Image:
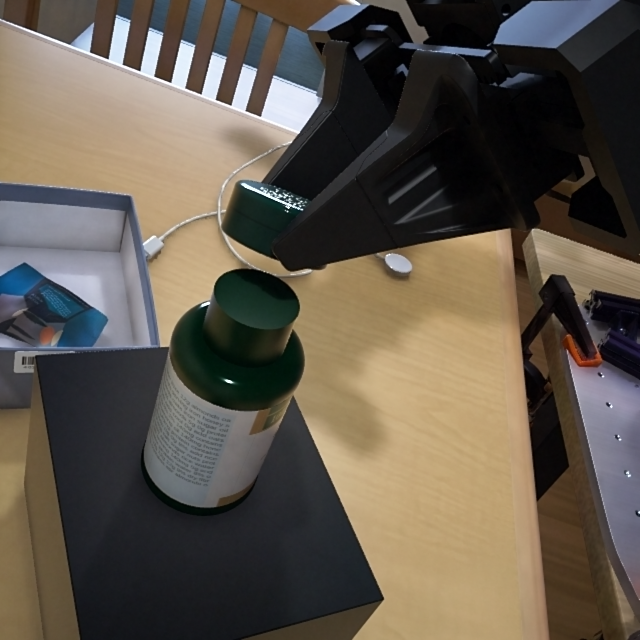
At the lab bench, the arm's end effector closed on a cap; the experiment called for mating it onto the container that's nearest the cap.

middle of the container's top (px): (257, 297)
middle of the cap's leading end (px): (273, 247)
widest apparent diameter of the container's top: 89 px
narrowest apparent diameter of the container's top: 57 px
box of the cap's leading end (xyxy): [219, 225, 325, 271]
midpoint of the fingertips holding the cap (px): (264, 244)
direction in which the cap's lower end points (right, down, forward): [-0.37, 0.89, 0.25]
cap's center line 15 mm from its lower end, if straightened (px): (285, 213)
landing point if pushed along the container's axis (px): (263, 277)

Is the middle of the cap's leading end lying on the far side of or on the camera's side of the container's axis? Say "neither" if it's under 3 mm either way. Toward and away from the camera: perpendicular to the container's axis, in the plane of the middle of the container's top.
far side

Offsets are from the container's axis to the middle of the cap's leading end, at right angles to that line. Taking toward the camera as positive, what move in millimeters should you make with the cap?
12.1 mm

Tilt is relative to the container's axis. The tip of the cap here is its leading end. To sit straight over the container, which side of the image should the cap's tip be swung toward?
Right

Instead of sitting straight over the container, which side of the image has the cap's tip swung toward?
Left

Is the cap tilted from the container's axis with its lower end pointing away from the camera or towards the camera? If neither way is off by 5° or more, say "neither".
towards

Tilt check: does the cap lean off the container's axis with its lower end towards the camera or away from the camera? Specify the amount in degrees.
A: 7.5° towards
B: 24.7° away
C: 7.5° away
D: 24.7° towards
D
